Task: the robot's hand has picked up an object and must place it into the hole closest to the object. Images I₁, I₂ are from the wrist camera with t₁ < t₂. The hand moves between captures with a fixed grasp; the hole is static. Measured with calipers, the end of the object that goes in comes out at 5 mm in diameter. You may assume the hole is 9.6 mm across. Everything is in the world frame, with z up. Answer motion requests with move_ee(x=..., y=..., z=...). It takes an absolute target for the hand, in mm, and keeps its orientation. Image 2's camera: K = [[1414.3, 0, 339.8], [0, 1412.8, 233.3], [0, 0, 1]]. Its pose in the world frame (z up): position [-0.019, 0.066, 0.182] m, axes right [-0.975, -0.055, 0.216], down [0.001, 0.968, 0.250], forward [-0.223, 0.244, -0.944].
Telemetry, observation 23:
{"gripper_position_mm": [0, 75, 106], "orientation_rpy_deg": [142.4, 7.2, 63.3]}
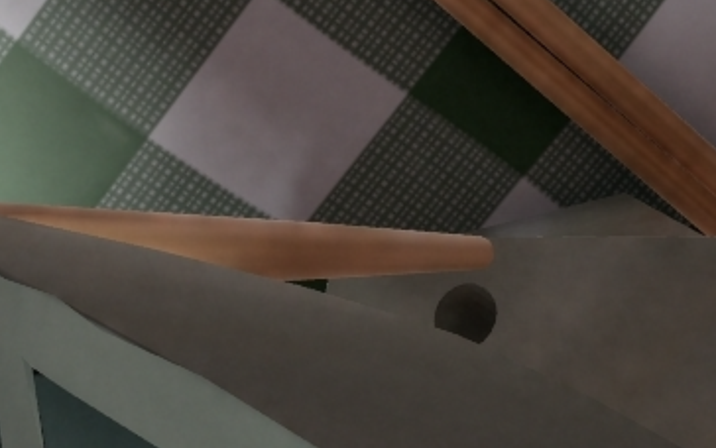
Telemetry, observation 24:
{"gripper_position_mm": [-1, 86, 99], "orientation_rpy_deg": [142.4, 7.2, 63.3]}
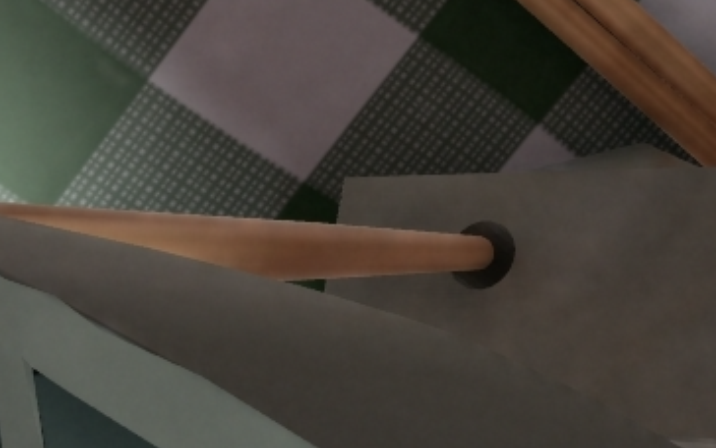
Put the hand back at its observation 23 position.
move_ee(x=0, y=75, z=106)
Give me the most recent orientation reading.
[142.4, 7.2, 63.3]
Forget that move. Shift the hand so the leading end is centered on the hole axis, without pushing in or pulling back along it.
move_ee(x=-1, y=86, z=99)
